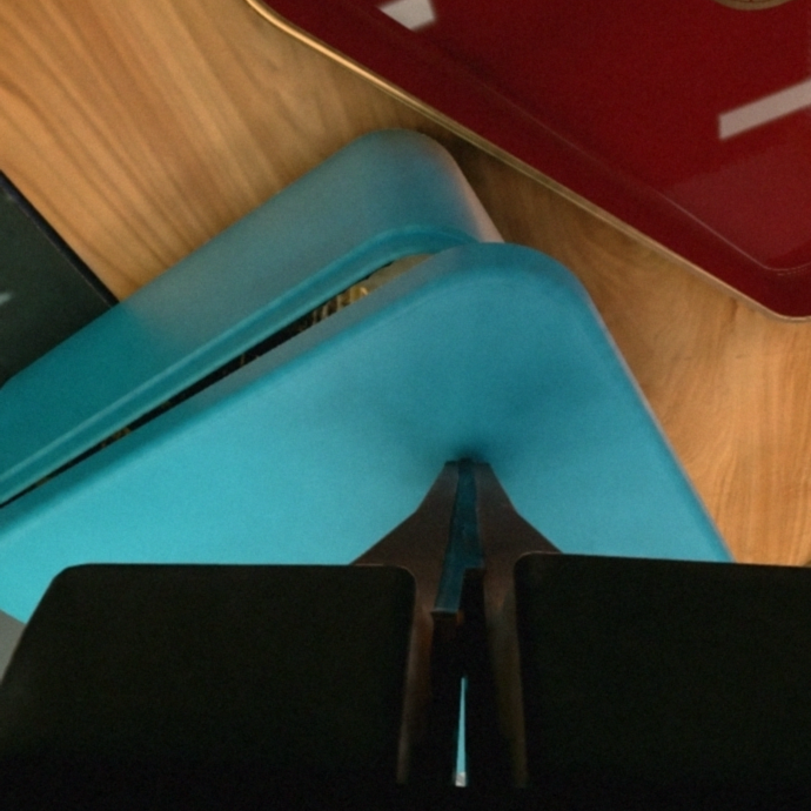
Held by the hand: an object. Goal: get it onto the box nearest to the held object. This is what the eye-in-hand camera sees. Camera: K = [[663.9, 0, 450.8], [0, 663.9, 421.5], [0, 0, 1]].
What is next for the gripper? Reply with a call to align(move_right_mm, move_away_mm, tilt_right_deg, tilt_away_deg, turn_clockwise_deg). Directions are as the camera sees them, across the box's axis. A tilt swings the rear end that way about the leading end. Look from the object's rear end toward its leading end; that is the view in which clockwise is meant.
align(-14.4, 7.9, 10, 7, 1)
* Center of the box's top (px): (357, 550)
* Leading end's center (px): (407, 599)
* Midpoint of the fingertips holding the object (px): (464, 457)
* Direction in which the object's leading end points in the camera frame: [0.00, -0.64, 0.76]
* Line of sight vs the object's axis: 55°
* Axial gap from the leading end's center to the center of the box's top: 25.3 mm
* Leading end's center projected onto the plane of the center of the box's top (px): (398, 532)
